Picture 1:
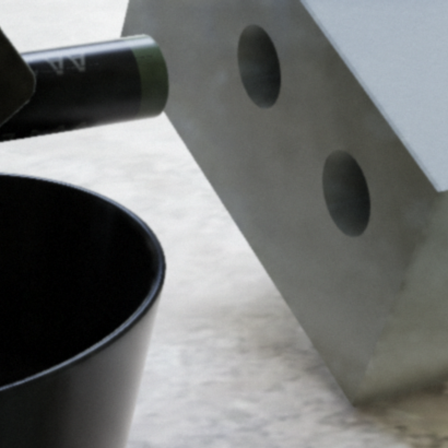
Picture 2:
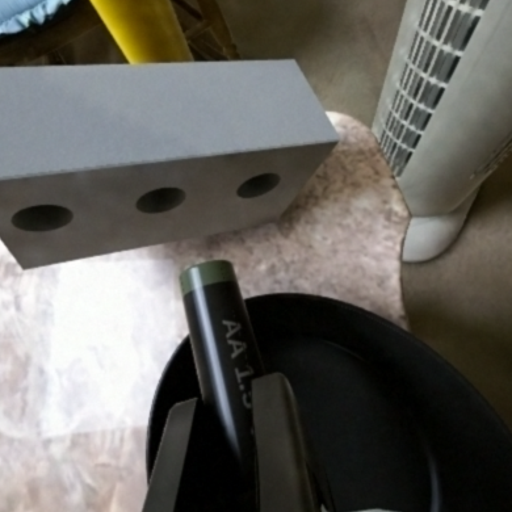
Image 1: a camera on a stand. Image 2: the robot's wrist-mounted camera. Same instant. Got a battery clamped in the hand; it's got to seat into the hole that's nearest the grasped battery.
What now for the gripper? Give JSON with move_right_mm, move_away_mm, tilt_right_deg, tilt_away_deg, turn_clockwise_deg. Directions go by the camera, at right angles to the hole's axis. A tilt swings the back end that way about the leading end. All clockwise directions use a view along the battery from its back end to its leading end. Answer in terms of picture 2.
{"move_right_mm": -6.8, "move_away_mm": 7.1, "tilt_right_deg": 1, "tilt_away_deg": 2, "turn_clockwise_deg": 0}
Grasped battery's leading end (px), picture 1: (157, 74)
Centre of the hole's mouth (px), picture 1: (258, 66)
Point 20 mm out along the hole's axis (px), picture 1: (160, 86)
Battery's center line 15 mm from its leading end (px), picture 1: (77, 86)
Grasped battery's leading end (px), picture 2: (204, 266)
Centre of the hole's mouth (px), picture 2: (161, 201)
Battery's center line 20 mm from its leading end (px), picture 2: (225, 351)
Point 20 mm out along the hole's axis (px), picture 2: (176, 263)
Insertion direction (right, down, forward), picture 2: [-0.28, -0.84, 0.48]
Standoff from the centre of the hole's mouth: 24.8 mm
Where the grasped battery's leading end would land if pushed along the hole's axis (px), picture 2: (180, 183)
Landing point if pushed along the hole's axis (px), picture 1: (282, 50)
